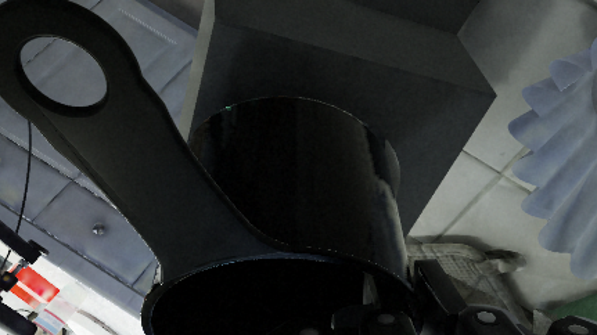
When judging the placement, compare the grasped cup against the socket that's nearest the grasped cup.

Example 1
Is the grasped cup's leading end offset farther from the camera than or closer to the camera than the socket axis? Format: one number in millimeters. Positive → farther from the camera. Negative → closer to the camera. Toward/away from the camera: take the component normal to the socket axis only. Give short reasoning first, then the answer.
Leading end at [284, 174], socket at [308, 192]
Gap along the axis ≈ 17.5 mm
Pushed straight in, it lands at [280, 144]
Its miss has a component of 52.0 px closer to the camera
Scale that way ≈ 2.06 px/mm
Offset = 52.0 / 2.06 = 25.2 mm
Final answer: -25.2
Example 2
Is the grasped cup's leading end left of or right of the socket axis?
Left
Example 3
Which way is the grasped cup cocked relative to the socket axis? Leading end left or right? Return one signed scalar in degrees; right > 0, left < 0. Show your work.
Leading end at [284, 174]
50 mm back along its center line: [283, 300]
If it were straight, that would be at [302, 287]
The difference has a component of 22.0 px left
At about 3.5 px/mm, that's 22.0 / 3.5 = 6.3 mm
Its rear end leans asin(6.3 / 50) = 7° that way, so its leading end points right
Final answer: 7
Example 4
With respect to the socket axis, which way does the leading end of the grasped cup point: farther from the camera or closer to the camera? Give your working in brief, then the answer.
If it were straight, the grasped cup would be seen about 39° from end-on
It's seen about 46° from end-on
Its rear end leans 46 - 39 = 7° farther from the camera, so its leading end points closer to the camera
Final answer: Closer
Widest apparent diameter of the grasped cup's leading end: 202 px
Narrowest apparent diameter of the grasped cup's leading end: 142 px
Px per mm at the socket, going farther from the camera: 1.9
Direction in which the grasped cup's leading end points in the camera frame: [-0.02, -0.81, 0.59]
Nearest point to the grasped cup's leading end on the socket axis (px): [314, 222]
